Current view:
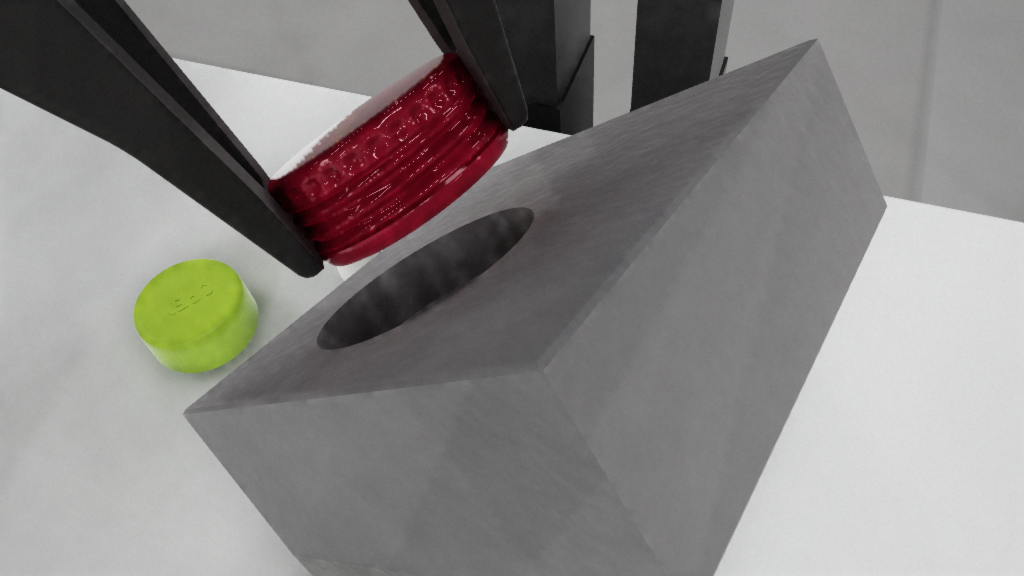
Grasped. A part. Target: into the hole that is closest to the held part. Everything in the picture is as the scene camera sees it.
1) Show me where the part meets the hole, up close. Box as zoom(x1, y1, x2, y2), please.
zoom(210, 0, 640, 430)
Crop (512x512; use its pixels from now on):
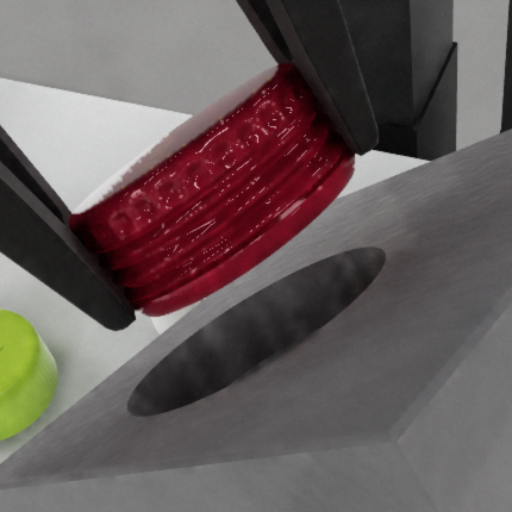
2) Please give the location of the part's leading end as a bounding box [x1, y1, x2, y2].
[141, 159, 360, 322]
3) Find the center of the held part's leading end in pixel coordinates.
(249, 237)
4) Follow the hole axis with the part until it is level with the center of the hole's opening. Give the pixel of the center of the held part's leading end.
(290, 304)
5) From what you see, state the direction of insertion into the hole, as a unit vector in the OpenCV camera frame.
[0.49, 0.82, 0.29]
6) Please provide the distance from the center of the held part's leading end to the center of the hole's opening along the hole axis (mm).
11.4 mm
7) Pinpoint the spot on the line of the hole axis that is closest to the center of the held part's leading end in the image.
(213, 260)
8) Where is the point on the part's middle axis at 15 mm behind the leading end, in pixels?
(185, 150)
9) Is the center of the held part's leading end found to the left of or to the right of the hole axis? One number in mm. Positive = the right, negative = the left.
6.0
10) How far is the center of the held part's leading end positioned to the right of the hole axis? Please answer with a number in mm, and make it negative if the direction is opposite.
6.0
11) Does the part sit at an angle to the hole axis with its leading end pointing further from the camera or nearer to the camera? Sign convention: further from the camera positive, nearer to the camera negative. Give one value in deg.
3
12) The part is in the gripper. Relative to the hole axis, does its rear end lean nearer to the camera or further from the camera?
nearer
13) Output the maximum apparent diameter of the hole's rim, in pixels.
302 px
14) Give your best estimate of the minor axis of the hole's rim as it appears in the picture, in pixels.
67 px
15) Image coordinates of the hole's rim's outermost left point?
(127, 405)
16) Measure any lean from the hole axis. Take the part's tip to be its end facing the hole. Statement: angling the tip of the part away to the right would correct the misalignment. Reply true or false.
false
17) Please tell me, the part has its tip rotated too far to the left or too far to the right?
Too far to the right.
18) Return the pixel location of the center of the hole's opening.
(255, 326)
